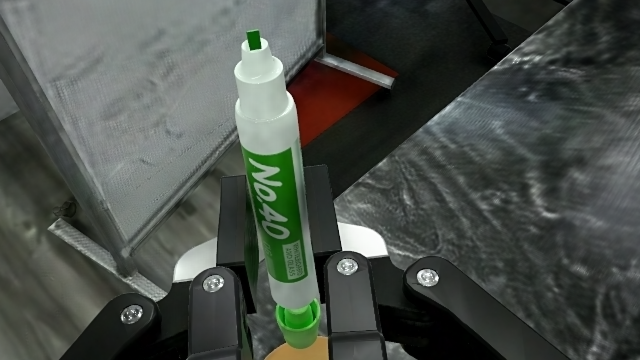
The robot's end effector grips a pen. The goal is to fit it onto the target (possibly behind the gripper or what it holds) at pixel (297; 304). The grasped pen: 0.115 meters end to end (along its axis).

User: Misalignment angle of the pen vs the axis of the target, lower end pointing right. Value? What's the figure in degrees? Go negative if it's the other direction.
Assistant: 1.0
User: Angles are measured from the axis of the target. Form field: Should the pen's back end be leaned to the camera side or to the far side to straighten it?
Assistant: The back end should be leaned 4.4° to the camera side.
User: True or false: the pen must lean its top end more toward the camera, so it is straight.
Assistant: True
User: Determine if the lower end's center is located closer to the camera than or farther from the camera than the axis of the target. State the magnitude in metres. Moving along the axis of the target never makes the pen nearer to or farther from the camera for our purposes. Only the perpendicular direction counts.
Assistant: 0.0006 m closer
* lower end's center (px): (294, 289)
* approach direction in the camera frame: [0.02, 0.62, 0.78]
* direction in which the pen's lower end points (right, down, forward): [0.05, 0.68, 0.73]
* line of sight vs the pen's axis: 31.9 deg
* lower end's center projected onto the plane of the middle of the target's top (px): (296, 306)
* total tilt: 4.5 deg
